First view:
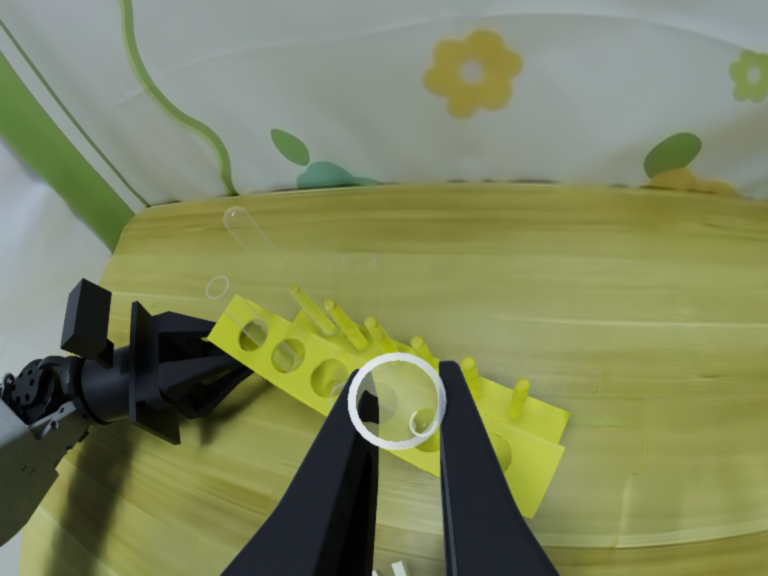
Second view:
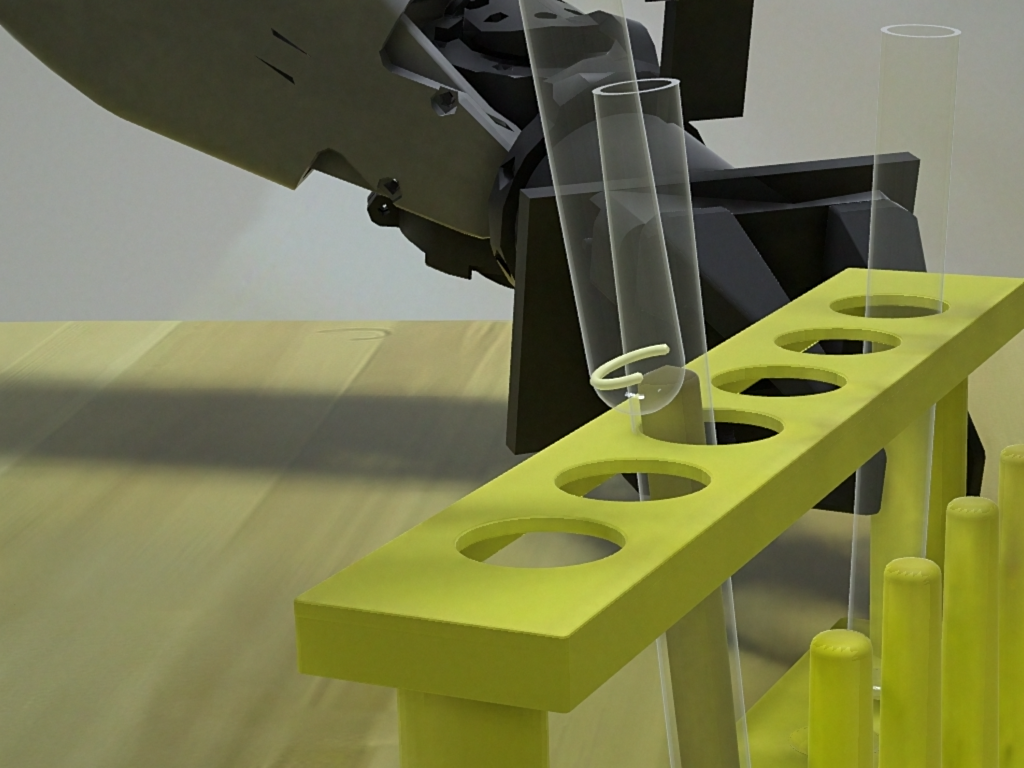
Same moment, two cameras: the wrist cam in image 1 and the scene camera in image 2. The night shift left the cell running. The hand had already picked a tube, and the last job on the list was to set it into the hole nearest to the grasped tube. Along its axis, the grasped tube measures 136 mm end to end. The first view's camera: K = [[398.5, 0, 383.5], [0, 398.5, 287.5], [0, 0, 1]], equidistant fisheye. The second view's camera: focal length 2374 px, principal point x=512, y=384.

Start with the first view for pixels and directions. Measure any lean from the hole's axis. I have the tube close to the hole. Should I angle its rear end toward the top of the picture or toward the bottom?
Top
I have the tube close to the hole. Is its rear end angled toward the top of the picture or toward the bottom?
Bottom
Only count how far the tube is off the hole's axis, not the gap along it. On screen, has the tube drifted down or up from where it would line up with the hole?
Up
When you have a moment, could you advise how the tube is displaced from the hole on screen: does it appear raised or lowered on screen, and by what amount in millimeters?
Raised, 2.1 mm
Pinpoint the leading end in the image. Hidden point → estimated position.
x=423, y=422
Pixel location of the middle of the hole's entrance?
x=430, y=429
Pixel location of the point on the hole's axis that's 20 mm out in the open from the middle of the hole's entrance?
x=424, y=422
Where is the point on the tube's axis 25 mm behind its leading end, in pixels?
x=422, y=420
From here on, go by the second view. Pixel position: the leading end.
x=645, y=410
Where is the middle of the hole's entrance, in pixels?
x=632, y=479
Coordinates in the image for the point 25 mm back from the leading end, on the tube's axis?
x=616, y=251
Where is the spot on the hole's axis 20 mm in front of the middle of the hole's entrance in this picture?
x=632, y=346
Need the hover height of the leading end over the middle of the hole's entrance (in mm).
10.0
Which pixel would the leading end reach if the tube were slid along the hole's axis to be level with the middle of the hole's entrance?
x=645, y=475
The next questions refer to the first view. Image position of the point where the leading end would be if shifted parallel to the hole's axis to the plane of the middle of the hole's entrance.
x=427, y=426
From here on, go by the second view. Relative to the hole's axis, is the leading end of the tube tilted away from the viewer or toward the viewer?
away
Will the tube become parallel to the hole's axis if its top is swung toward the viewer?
no
